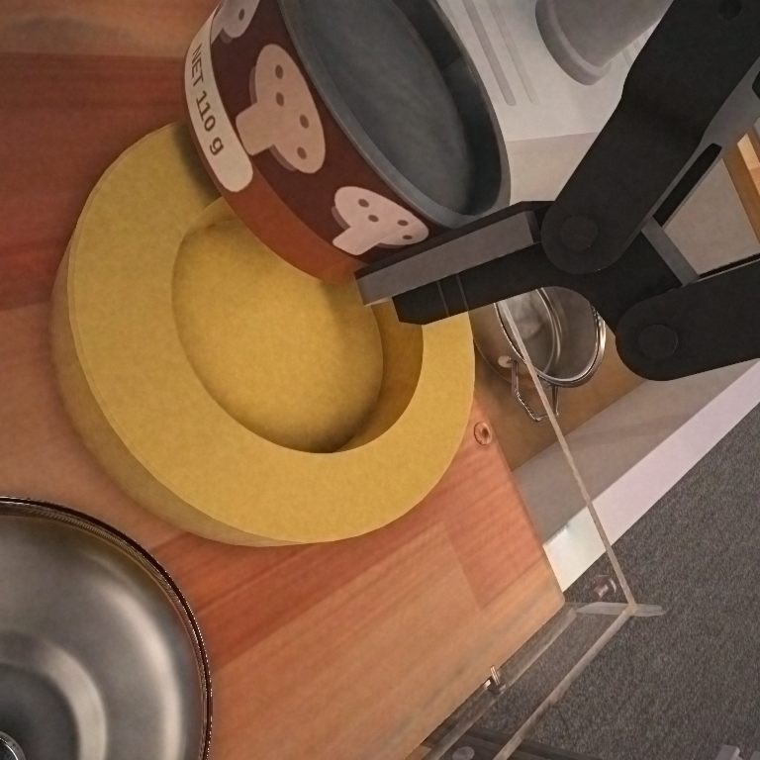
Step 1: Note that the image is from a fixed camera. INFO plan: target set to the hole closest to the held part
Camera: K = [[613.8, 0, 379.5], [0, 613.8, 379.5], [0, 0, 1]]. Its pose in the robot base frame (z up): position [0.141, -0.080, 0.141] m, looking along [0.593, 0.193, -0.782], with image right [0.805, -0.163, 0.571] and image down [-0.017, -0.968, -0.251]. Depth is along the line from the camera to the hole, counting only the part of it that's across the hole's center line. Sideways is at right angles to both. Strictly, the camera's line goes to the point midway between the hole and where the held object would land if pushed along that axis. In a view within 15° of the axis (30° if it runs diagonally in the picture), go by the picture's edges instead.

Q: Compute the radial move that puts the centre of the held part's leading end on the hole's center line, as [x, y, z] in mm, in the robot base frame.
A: [5.2, -30.8, 0.0]
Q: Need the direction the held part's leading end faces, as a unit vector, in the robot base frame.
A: [-0.23, -0.06, -0.97]
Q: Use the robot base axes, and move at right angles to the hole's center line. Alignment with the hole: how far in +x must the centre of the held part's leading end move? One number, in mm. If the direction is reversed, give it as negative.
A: 5.2
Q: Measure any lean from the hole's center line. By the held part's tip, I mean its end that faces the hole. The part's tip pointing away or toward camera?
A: toward
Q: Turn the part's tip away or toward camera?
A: away
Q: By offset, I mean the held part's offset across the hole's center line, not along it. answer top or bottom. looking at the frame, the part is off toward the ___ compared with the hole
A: top
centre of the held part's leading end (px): (306,155)
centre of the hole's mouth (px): (313,313)
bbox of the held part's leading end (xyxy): [179, 23, 398, 285]
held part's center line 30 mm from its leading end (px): (410,72)
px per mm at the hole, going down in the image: 4.3
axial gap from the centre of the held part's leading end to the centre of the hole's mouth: 15.2 mm
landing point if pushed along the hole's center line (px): (276,190)
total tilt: 13.9 deg
